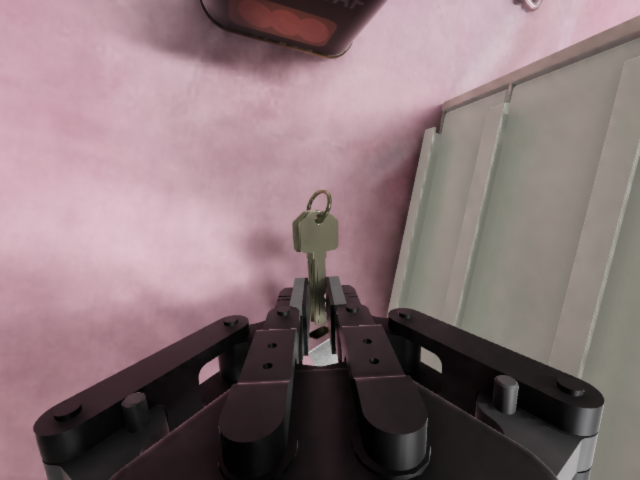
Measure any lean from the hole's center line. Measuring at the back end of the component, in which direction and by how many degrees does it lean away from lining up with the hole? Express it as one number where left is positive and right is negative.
-19.7°
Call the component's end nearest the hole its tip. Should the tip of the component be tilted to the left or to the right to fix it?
The tip should be tilted to the right.
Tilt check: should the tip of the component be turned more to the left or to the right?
right
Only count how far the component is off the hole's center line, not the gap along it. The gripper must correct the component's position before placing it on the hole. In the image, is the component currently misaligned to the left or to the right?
To the right
